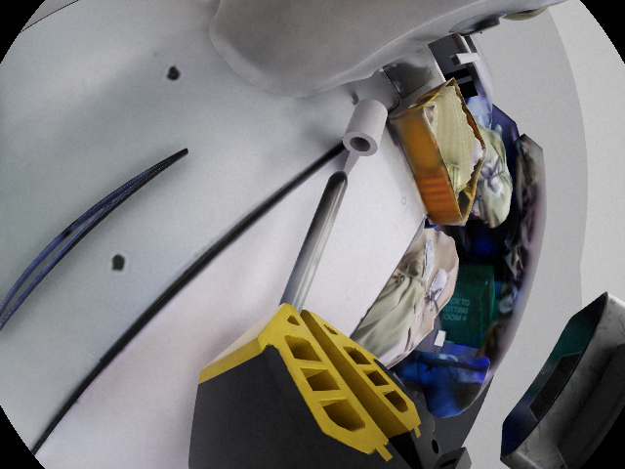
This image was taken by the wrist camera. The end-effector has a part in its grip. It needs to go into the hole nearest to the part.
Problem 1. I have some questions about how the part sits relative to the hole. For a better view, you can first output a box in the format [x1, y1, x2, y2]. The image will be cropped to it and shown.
[230, 60, 410, 240]
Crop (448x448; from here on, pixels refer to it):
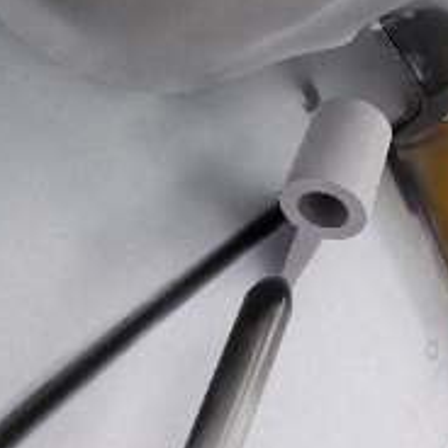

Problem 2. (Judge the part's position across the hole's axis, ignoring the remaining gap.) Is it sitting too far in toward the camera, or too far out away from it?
Too far in toward the camera

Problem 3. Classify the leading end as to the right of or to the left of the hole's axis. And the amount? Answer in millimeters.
left, 3.8 mm

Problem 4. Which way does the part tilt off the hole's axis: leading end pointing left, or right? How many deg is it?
0°

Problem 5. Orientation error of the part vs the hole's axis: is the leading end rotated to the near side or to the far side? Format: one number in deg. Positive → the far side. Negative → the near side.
-1
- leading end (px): (276, 282)
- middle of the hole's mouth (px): (322, 210)
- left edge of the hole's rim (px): (297, 201)
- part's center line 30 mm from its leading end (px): (223, 423)
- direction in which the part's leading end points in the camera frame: [0.35, -0.90, 0.26]
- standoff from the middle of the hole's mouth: 24.2 mm
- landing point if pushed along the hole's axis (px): (309, 193)
